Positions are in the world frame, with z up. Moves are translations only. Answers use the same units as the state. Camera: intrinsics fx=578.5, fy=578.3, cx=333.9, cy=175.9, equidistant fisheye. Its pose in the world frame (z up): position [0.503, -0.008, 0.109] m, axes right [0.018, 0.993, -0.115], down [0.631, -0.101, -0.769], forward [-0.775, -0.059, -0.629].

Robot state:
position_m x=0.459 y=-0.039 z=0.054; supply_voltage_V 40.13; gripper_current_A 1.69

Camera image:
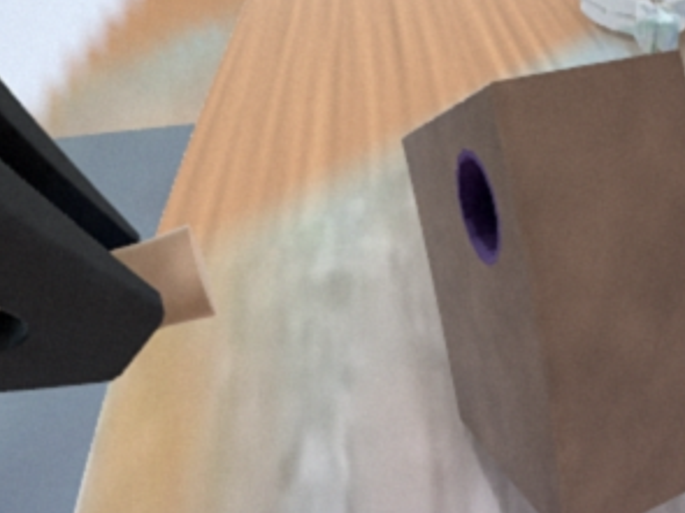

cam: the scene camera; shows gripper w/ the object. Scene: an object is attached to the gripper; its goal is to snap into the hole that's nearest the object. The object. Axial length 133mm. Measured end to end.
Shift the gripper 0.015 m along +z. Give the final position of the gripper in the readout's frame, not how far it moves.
x=0.459 y=-0.039 z=0.069
